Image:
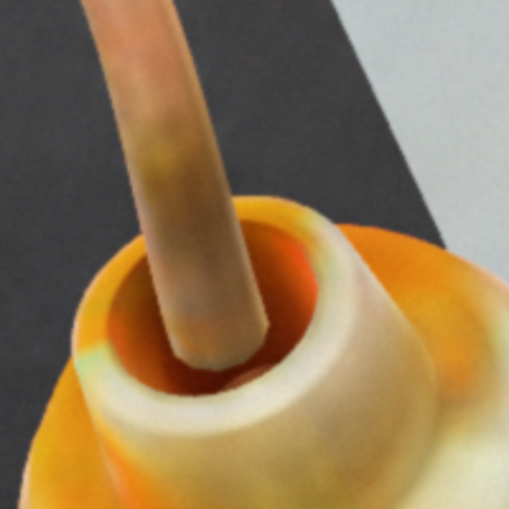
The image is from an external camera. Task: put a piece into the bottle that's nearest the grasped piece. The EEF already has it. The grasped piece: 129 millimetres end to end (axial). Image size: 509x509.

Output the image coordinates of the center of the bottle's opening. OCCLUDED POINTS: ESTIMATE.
(213, 309)
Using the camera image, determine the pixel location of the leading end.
(221, 336)
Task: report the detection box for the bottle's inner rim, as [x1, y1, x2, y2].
[111, 224, 316, 396]
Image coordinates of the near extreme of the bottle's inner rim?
(252, 384)
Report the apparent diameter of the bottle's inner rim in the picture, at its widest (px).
214 px
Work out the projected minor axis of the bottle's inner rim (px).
161 px
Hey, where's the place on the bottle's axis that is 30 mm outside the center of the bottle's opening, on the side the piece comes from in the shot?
(76, 45)
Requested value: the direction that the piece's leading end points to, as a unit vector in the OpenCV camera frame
[0.28, 0.59, 0.76]
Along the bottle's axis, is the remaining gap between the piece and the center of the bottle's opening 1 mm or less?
yes
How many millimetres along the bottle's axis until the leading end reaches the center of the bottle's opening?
0 mm
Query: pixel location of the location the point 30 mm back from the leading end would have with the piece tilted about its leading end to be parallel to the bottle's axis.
(84, 72)
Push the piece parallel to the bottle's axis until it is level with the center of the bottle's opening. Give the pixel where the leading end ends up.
(222, 337)
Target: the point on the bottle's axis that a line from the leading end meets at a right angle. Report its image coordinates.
(212, 308)
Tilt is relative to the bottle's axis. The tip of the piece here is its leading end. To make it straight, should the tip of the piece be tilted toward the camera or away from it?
The tip should be tilted 4.0° toward the camera.
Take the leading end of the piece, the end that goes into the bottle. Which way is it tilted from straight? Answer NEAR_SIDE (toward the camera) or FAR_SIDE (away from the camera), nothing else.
FAR_SIDE
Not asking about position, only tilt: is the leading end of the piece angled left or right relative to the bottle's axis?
left
